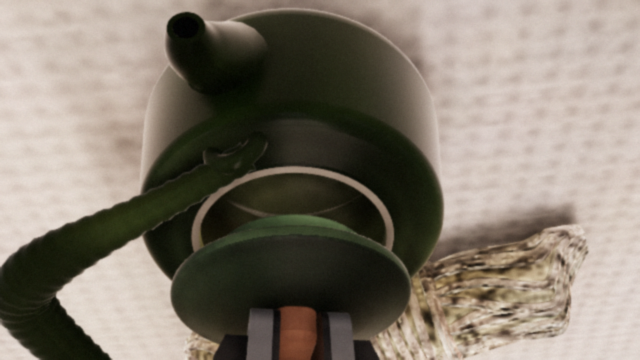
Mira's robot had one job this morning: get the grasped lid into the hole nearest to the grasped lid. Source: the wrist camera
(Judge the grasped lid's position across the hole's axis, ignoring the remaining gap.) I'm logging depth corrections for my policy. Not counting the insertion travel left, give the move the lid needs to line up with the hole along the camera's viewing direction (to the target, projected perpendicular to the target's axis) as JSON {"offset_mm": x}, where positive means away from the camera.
{"offset_mm": -1}
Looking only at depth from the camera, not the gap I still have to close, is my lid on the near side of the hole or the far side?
It's on the far side.
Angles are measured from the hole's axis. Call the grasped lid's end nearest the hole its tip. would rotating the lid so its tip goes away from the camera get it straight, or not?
yes
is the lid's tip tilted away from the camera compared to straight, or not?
no
